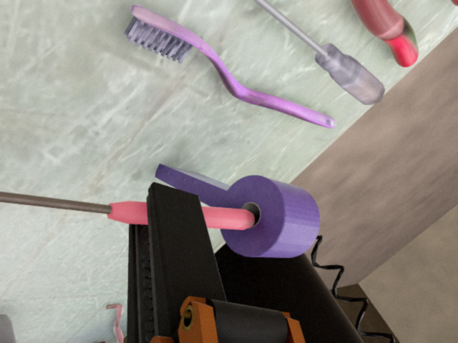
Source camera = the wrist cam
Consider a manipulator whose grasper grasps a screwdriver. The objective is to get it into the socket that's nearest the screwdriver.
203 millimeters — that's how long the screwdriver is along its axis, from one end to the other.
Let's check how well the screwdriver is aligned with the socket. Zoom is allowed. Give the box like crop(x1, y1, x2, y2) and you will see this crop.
crop(180, 170, 280, 270)
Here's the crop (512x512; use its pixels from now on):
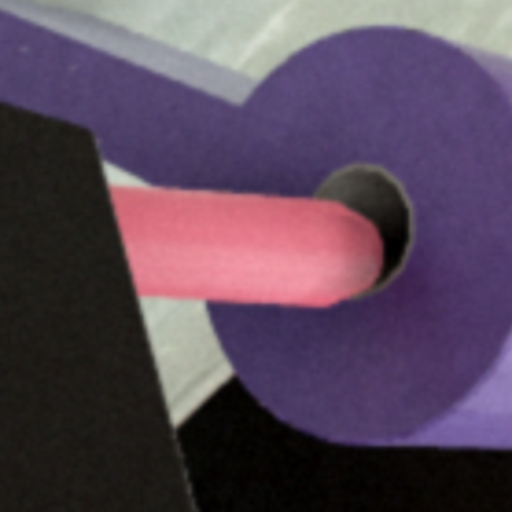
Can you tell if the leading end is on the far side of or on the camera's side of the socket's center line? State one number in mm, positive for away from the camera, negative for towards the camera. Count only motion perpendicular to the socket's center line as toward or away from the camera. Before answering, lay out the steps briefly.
Leading end at (358, 255), socket at (357, 230)
Gap along the axis ≈ 2.9 mm
Pushed straight in, it lands at (375, 258)
Its miss has a component of 22.0 px towards the camera
Scale that way ≈ 8.47 px/mm
Offset = 22.0 / 8.47 = 2.6 mm
So: -2.6
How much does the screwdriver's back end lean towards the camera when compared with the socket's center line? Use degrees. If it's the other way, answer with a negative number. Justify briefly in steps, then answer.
If it were straight, the screwdriver would be seen about 36° from end-on
It's seen about 46° from end-on
Its back end leans 46 - 36 = 10° away from the camera, so its leading end points towards the camera
So: -10
